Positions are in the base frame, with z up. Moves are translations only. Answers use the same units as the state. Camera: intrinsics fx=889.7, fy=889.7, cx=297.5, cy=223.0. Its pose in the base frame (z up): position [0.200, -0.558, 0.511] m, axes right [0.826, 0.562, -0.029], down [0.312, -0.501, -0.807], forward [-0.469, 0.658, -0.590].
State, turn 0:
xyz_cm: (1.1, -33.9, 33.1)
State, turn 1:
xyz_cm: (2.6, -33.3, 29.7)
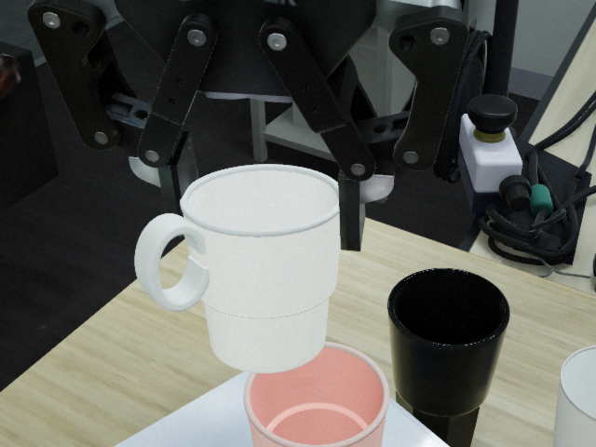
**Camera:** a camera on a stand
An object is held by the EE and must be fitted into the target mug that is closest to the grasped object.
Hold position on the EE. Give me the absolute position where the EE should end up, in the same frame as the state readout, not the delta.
(2.6, -33.3, 29.7)
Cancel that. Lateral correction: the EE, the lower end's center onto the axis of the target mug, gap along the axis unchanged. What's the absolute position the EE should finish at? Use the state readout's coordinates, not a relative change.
(4.3, -32.4, 29.7)
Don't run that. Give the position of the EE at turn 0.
(1.1, -33.9, 33.1)
